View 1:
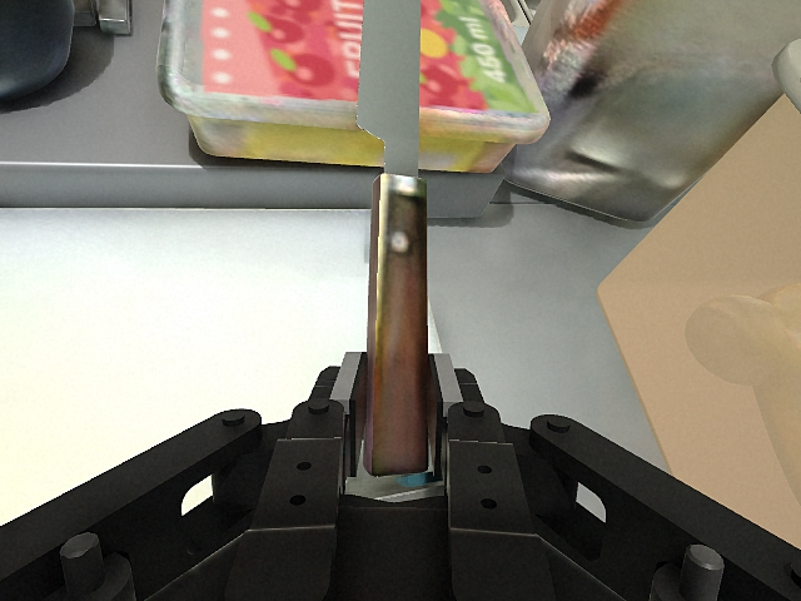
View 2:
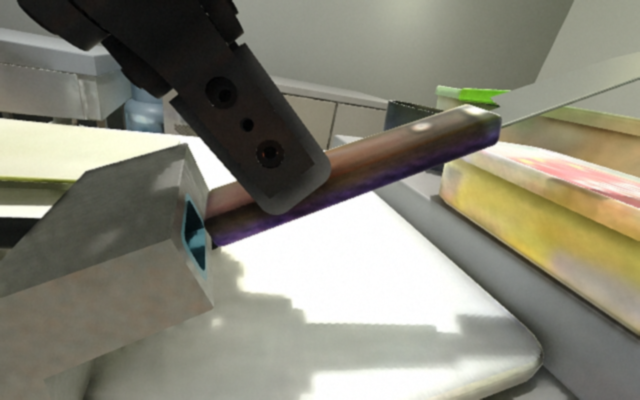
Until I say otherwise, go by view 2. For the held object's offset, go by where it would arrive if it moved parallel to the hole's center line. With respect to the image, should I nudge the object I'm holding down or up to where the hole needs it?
down
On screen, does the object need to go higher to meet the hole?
No
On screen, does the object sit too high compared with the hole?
Yes
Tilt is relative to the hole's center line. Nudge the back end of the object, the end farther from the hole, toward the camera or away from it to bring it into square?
Away from it
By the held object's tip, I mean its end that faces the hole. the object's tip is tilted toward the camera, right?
no
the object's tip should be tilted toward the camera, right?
yes
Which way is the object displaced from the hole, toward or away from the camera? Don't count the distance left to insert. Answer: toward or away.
away
